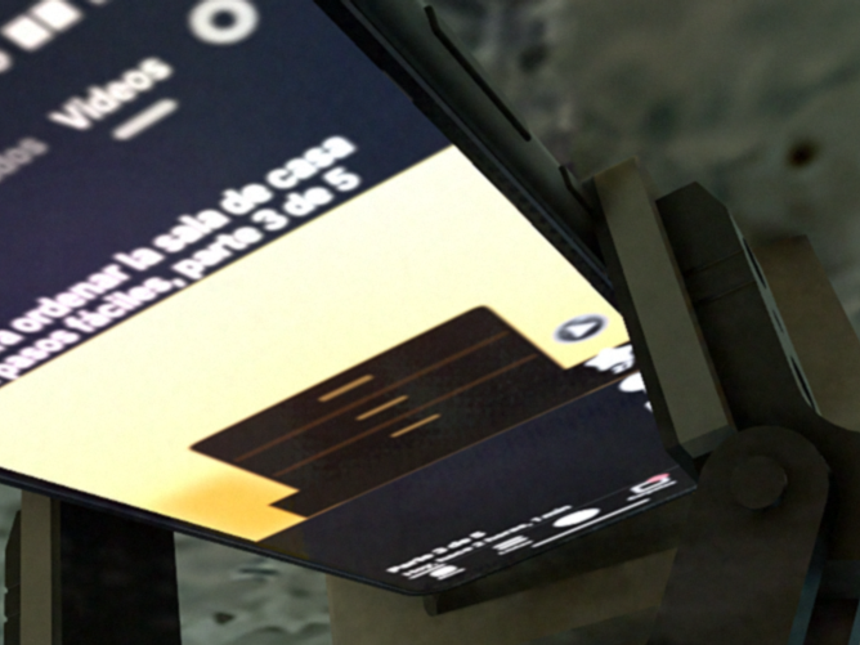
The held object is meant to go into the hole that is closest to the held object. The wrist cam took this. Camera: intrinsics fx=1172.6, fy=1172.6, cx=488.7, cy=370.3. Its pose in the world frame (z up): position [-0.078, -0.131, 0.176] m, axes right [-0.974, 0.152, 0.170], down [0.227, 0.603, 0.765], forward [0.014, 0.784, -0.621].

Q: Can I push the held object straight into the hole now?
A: Not yet. Swing the held object's tail end 16° to the right and 13° further from the camera, pivoting on its leading end. Shift the held object 1.9 mm to the right and 1.1 mm nearer to the camera. Then slide it straight in.
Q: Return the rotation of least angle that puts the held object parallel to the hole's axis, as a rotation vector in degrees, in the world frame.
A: [13, 1, -15]
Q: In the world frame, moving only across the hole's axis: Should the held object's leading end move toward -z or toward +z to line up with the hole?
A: +z
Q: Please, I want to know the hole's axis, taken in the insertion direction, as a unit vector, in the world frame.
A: [-0.08, 1.00, 0.00]
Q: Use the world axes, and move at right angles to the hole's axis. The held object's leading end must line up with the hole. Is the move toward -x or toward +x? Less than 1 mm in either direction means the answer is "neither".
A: -x
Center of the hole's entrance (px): (608, 538)
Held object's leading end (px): (588, 509)
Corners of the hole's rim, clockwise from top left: (417, 566), (790, 459), (811, 509), (425, 618)
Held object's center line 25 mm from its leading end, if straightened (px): (563, 439)
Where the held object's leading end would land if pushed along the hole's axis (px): (597, 537)
